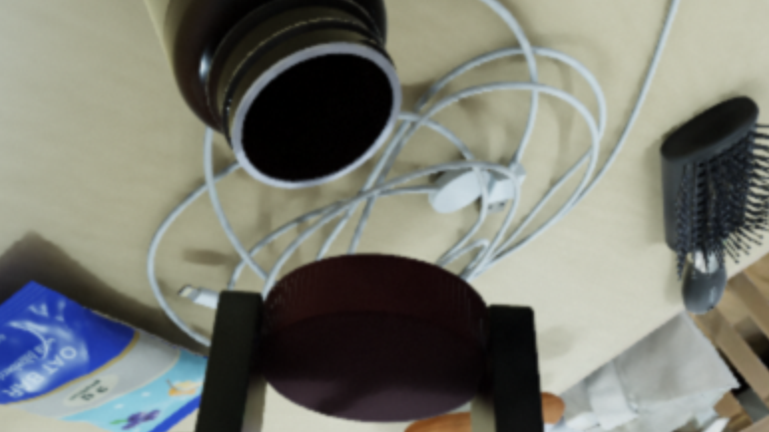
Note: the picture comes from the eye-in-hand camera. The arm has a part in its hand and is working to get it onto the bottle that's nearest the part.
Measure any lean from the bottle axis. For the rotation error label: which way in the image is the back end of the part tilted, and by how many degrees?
Left, 23°

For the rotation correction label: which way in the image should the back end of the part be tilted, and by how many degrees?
Right, 23°

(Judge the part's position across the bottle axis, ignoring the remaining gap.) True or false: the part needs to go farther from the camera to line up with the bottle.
False

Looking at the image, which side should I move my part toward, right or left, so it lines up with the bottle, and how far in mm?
Right, 7.0 mm

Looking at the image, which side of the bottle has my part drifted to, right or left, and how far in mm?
Left, 7.0 mm

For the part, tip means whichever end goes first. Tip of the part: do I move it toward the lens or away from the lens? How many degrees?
Toward the lens, 9°

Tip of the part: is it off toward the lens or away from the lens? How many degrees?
Away from the lens, 9°

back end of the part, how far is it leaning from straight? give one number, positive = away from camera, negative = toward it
-9°
